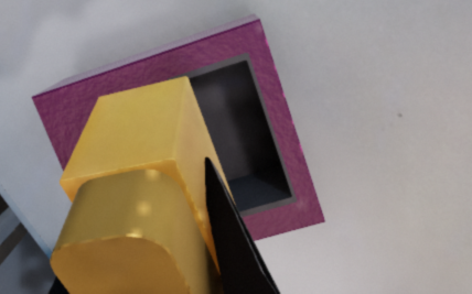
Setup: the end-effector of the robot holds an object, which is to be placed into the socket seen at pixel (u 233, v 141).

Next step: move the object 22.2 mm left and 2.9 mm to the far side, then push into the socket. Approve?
No. That move goes the wrong way. Tilt the object's back end 2.9° left and 18.9° to the near side, pivoting on its leading end. Roll it 3.3° counterclockwise, as seen from its back end. Move the object 22.2 mm right and 2.9 mm to the far side. Then guide it straight in.
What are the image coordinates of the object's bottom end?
(173, 157)
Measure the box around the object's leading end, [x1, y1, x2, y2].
[97, 75, 237, 222]
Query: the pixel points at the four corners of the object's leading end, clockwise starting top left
(97, 96), (187, 75), (237, 210), (161, 222)
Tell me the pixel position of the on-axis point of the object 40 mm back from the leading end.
(157, 257)
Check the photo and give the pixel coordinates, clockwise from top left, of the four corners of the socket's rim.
(171, 84), (246, 59), (292, 196), (220, 217)
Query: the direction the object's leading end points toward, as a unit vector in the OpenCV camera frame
[0.06, -0.51, 0.86]
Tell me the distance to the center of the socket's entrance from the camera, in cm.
18.3 cm
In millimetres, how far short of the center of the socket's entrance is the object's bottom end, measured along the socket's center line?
32.7 mm
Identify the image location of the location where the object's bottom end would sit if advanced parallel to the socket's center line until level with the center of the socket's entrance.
(182, 127)
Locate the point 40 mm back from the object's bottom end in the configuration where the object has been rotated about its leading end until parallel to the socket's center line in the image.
(153, 218)
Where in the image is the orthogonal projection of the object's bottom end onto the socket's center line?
(234, 174)
